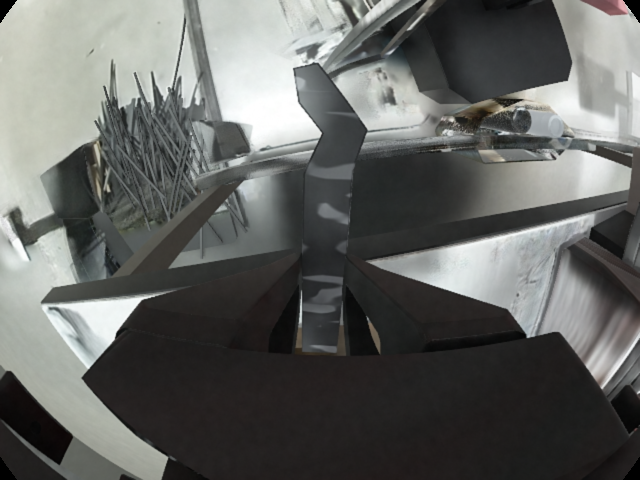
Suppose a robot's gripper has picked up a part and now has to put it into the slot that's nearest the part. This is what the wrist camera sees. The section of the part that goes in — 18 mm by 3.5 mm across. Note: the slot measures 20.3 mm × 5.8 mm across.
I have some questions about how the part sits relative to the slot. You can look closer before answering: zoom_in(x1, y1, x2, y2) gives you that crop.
zoom_in(240, 260, 400, 420)
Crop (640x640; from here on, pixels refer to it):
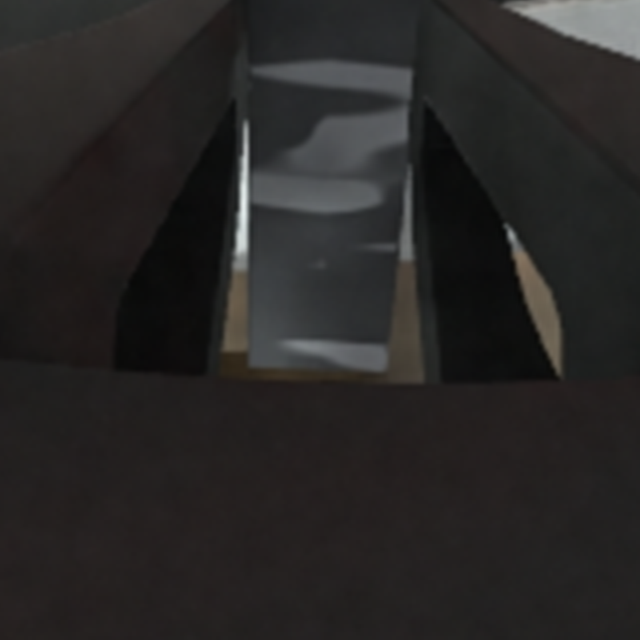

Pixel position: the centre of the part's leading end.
(317,362)

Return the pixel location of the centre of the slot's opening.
(285,365)

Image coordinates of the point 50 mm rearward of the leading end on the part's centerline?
(333,46)

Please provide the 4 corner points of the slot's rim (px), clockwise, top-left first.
(209,351), (361,344), (364,378), (207,384)

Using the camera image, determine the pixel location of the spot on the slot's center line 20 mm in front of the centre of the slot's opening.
(274,259)

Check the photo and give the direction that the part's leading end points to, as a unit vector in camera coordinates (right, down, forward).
[-0.03, 0.89, 0.45]

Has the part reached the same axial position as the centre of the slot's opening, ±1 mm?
Yes

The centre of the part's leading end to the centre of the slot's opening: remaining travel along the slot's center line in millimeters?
0.7 mm

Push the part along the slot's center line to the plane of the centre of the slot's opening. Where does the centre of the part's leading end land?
(317,365)

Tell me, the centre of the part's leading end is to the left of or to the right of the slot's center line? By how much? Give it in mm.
Right, 4.2 mm

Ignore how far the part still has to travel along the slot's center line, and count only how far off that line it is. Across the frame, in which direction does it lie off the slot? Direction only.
right

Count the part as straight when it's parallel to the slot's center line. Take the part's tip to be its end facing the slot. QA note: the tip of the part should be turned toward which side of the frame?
Right

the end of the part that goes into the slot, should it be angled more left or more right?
right
